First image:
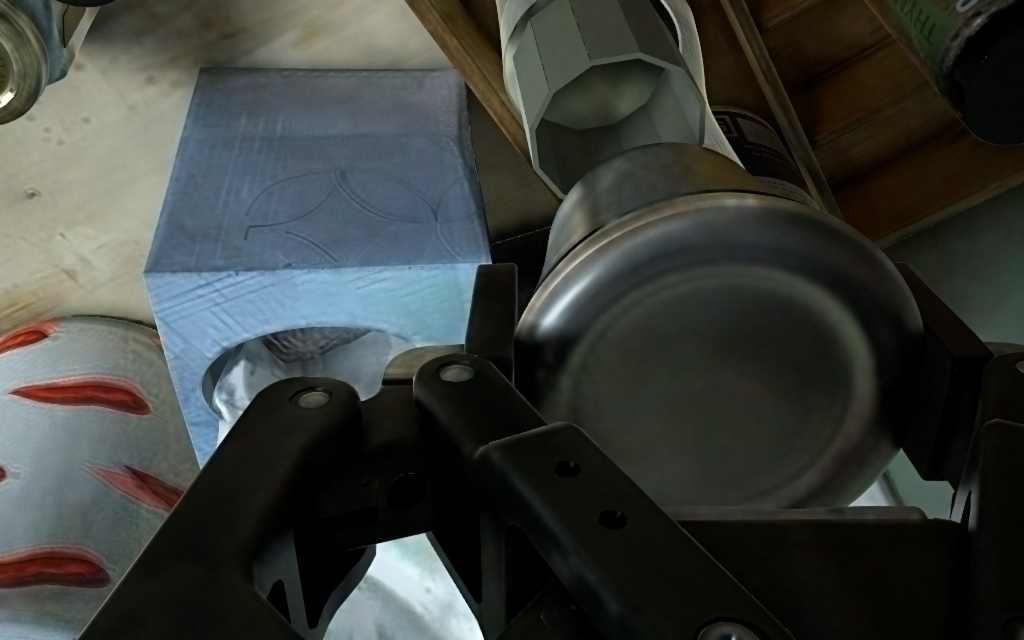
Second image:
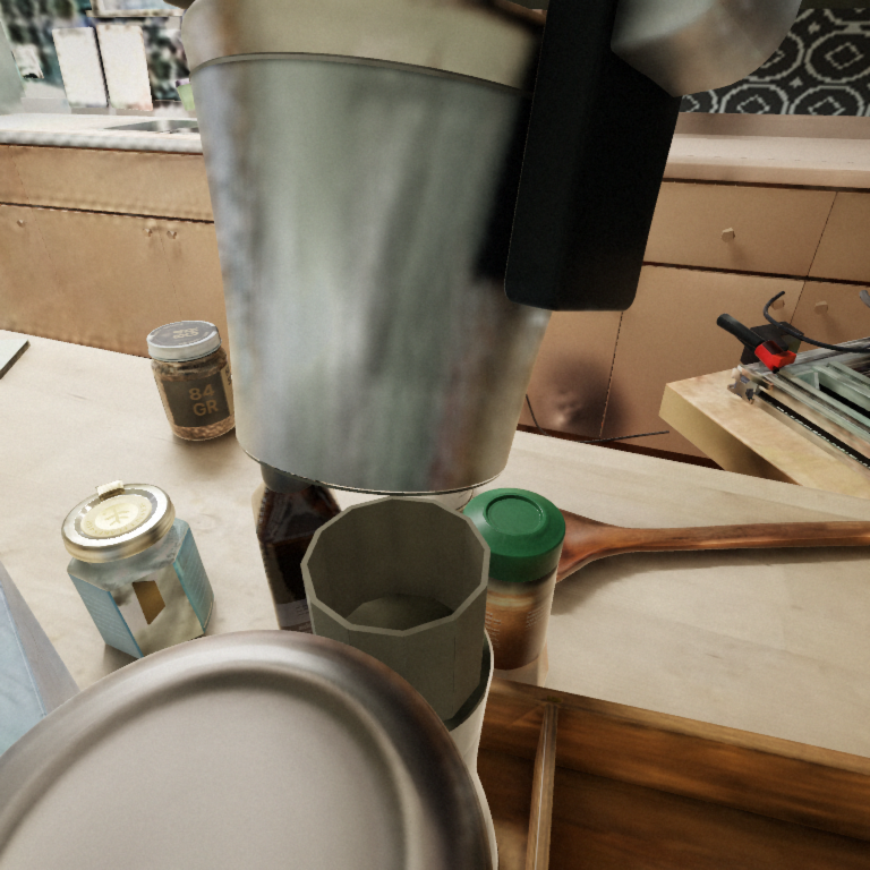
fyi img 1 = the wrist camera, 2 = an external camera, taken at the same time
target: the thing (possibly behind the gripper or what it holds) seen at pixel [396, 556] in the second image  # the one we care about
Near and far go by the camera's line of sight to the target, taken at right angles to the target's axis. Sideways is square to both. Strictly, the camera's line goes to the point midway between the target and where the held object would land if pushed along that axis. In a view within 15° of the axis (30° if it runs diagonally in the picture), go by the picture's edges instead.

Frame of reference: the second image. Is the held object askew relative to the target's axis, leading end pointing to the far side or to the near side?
near side
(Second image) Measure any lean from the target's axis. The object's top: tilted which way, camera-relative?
Away from the camera.
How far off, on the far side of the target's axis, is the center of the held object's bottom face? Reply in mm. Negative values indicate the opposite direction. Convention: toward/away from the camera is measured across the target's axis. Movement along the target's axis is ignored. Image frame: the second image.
-6
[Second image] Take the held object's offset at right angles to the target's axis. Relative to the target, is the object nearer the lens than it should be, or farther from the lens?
Nearer
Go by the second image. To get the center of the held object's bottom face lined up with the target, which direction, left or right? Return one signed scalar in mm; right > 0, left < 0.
+3
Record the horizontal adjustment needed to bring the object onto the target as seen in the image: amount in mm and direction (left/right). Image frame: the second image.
3 mm right
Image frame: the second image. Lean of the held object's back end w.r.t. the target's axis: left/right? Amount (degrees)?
9° right
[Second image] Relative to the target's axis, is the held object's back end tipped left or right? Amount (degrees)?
9° right
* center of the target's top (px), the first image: [618, 136]
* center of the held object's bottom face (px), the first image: [661, 252]
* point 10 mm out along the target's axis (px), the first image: [626, 160]
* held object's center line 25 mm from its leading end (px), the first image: [679, 302]
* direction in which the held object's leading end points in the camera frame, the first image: [0.01, -0.45, 0.90]
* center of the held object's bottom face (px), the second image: [374, 442]
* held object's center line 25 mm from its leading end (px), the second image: [389, 303]
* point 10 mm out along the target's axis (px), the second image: [395, 523]
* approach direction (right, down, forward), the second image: [0.00, 0.83, 0.56]
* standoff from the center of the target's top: 36 mm
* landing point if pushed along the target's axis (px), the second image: [384, 577]
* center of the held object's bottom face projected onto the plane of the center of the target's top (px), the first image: [627, 158]
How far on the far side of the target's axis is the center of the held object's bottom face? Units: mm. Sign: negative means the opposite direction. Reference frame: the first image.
+7
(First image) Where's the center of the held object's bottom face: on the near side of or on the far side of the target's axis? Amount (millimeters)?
7 mm to the far side
